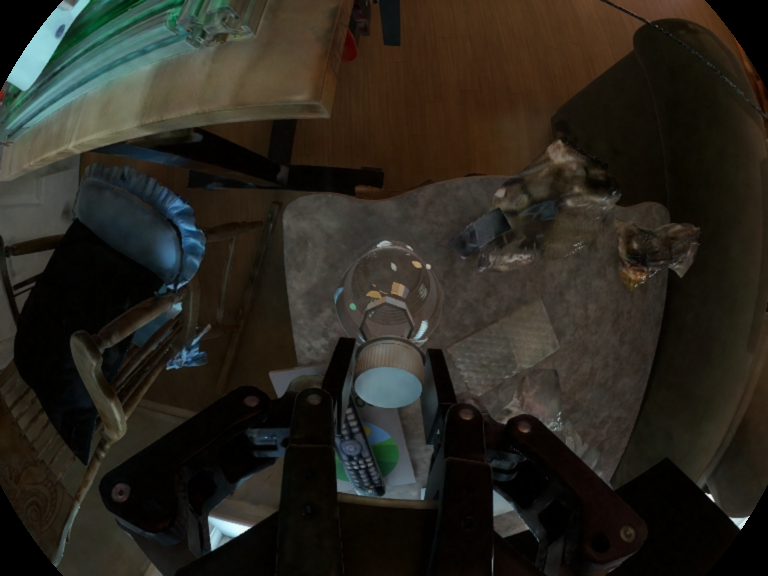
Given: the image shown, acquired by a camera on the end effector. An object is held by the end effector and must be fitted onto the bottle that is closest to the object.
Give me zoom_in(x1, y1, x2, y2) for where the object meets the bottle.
zoom_in(310, 270, 480, 440)
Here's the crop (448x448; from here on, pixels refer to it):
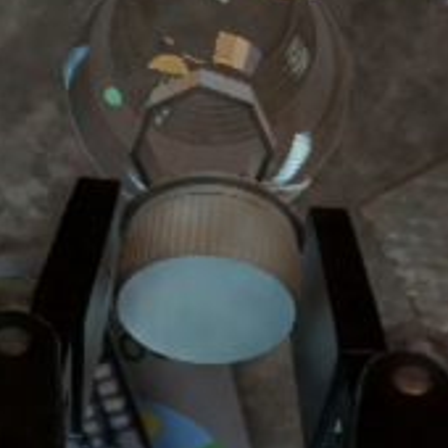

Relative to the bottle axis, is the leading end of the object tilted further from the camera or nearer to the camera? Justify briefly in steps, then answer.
Leading end at [211, 239]
10 mm back along its center line: [207, 286]
If it were straight, that would be at [210, 267]
The difference has a component of 20.7 px further from the camera
At about 5.68 px/mm, that's 20.7 / 5.68 = 3.6 mm
Its back end leans asin(3.6 / 10) = 21° that way, so its leading end points nearer to the camera
Answer: Nearer

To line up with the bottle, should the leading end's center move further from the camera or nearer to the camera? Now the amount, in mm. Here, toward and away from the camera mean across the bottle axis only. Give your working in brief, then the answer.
Leading end at [211, 239], bottle at [201, 154]
Gap along the axis ≈ 8.2 mm
Pushed straight on, it lands at [212, 219]
Its miss has a component of 64.3 px further from the camera
Scale that way ≈ 5.41 px/mm
Offset = 64.3 / 5.41 = 11.9 mm
Answer: 11.9 mm nearer

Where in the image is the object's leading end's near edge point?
[216, 170]

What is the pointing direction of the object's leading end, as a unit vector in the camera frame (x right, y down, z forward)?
[0.07, -0.54, 0.84]
